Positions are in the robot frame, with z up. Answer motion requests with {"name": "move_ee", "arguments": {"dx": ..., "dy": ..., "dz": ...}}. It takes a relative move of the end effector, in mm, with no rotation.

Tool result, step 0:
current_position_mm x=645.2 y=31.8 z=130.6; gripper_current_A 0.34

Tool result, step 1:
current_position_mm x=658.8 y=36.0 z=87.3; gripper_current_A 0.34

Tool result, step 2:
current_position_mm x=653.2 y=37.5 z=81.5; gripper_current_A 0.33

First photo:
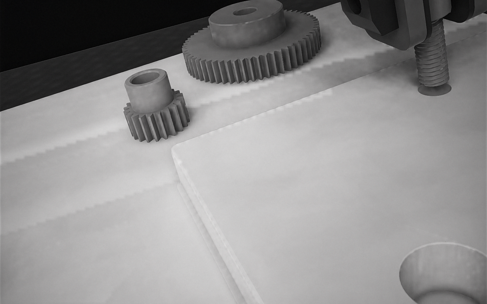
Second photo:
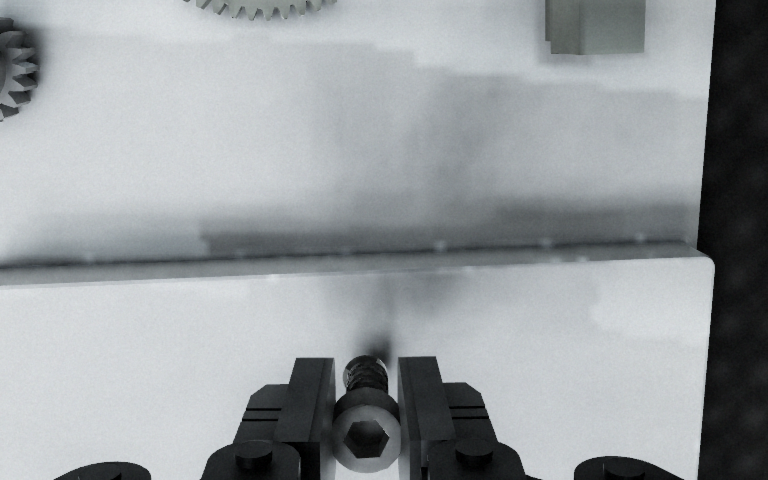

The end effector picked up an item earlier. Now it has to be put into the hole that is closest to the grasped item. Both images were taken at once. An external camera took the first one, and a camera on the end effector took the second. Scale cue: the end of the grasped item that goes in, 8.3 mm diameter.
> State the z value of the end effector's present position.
81.5

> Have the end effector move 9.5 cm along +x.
{"name": "move_ee", "arguments": {"dx": 95.0, "dy": 0.0, "dz": 0.0}}
